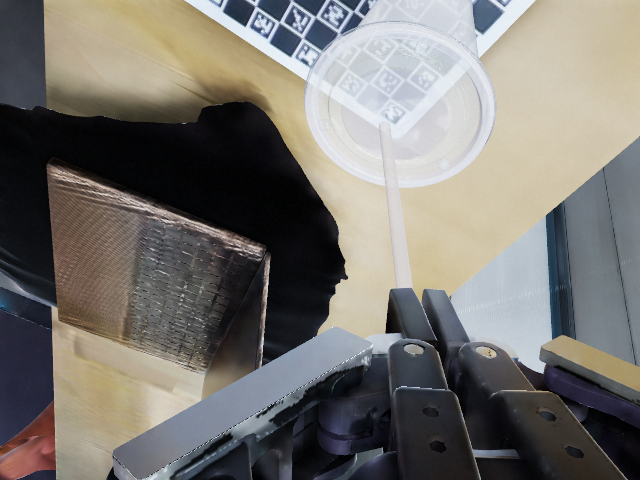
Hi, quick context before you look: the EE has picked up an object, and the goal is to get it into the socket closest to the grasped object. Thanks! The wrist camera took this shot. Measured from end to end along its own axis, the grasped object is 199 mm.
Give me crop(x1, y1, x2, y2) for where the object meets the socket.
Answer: crop(330, 90, 430, 190)
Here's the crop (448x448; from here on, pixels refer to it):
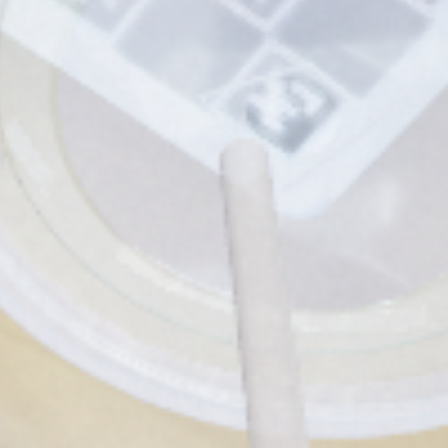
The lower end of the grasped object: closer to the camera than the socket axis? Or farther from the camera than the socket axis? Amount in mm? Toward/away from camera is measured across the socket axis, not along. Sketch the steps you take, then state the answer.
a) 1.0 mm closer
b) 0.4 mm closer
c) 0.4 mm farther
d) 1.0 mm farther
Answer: Leading end at (243, 160), socket at (281, 127)
Gap along the axis ≈ 6.4 mm
Pushed straight in, it lands at (252, 128)
Its miss has a component of 7.4 px farther from the camera
Scale that way ≈ 7.06 px/mm
Offset = 7.4 / 7.06 = 1.0 mm
Final answer: d
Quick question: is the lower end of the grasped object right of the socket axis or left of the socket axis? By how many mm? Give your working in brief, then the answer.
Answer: Leading end at (243, 160), socket at (281, 127)
Gap along the axis ≈ 6.4 mm
Pushed straight in, it lands at (252, 128)
Its miss has a component of 28.3 px left
Scale that way ≈ 8.43 px/mm
Offset = 28.3 / 8.43 = 3.4 mm
Final answer: Left, 3.4 mm
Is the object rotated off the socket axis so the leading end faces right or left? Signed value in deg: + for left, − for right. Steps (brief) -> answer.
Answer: Leading end at (243, 160)
30 mm back along its center line: (261, 297)
If it were straight, that would be at (201, 322)
The difference has a component of 51.2 px right
At about 9.24 px/mm, that's 51.2 / 9.24 = 5.5 mm
Its rear end leans asin(5.5 / 30) = 11° that way, so its leading end points left
Final answer: +11
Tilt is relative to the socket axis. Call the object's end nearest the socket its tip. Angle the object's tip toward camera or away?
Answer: toward
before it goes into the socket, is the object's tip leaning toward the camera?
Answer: no
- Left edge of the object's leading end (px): (218, 156)
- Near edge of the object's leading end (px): (248, 136)
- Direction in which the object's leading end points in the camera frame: [0.03, -0.66, 0.75]
